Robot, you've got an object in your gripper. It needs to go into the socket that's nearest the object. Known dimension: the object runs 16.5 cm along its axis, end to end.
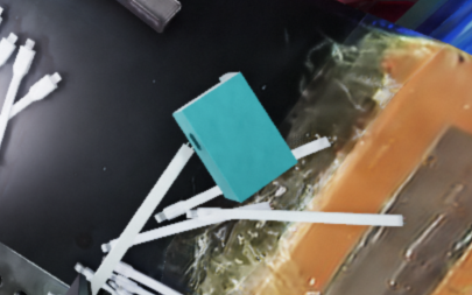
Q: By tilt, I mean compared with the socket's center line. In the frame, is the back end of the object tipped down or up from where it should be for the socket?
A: down
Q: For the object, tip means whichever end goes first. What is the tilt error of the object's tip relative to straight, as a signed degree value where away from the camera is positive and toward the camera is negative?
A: -7°
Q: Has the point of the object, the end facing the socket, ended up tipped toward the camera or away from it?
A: Toward the camera
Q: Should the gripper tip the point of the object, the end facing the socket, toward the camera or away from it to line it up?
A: Away from it
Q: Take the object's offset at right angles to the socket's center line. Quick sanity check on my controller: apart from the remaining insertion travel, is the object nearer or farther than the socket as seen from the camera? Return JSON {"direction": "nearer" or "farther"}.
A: {"direction": "nearer"}
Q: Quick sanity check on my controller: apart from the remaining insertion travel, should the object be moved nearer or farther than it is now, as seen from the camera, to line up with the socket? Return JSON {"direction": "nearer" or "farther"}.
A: {"direction": "farther"}
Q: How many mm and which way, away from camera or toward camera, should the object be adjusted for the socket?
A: 4.6 mm away from the camera.
